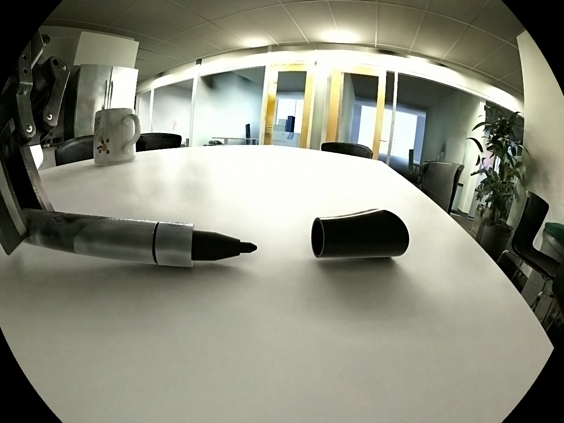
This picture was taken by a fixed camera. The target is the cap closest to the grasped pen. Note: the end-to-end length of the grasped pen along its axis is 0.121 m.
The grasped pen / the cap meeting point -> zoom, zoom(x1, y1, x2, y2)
zoom(180, 140, 400, 360)
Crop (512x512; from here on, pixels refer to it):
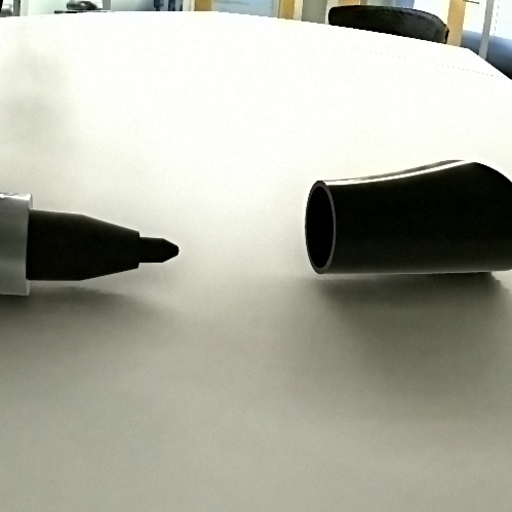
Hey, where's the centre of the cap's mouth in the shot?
[319, 227]
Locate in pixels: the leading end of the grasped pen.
[179, 250]
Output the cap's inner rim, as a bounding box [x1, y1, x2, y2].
[306, 186, 333, 268]
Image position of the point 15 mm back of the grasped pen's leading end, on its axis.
[85, 247]
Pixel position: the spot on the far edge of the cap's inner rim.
[306, 228]
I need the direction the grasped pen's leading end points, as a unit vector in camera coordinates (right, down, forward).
[0.94, 0.07, 0.34]
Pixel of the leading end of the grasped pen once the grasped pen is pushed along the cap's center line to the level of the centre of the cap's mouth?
[315, 249]
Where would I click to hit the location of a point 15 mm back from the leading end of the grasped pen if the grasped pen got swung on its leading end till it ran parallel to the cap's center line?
[86, 249]
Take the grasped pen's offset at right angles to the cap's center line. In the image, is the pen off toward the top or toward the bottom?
Bottom
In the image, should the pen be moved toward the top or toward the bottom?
Top
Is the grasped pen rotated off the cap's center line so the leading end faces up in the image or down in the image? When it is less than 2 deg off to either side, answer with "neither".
neither
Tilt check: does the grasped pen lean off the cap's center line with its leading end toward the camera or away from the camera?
away
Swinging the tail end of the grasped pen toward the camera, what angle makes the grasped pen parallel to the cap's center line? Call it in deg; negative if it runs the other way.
-11
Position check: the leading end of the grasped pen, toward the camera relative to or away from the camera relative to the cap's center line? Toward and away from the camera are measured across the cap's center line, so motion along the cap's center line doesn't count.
away
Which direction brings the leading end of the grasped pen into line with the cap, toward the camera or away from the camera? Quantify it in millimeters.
1.9 mm toward
